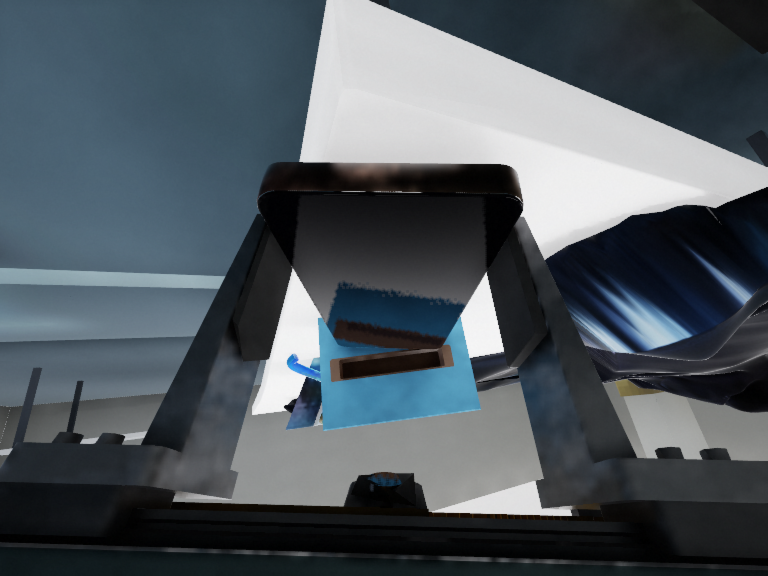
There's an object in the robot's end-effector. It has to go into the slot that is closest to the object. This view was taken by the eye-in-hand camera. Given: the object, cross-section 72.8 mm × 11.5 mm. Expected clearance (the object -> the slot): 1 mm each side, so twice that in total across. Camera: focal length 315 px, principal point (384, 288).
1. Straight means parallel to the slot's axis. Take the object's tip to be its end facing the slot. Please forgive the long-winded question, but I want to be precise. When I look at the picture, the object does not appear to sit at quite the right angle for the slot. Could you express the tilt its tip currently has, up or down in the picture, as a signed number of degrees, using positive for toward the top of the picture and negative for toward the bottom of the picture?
-4°
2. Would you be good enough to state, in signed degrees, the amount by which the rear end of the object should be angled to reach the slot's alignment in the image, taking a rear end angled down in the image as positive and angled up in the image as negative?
+4°
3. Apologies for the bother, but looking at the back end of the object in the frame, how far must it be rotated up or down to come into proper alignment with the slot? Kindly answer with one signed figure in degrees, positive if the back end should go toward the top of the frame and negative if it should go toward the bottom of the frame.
-4°
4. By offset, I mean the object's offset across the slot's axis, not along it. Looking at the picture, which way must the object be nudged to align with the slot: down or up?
Down
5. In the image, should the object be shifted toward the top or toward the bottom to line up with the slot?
Toward the bottom
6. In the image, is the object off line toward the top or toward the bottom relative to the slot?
Toward the top
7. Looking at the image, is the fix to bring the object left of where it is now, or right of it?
The fix is to bring it right.
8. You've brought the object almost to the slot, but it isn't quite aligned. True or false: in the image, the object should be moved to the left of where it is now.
False
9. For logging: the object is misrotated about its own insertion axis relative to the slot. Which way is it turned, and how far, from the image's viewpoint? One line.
clockwise 9 degrees
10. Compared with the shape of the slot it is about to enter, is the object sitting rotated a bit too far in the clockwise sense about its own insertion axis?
Yes
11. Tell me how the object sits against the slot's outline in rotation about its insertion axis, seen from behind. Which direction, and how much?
Clockwise, 9 degrees
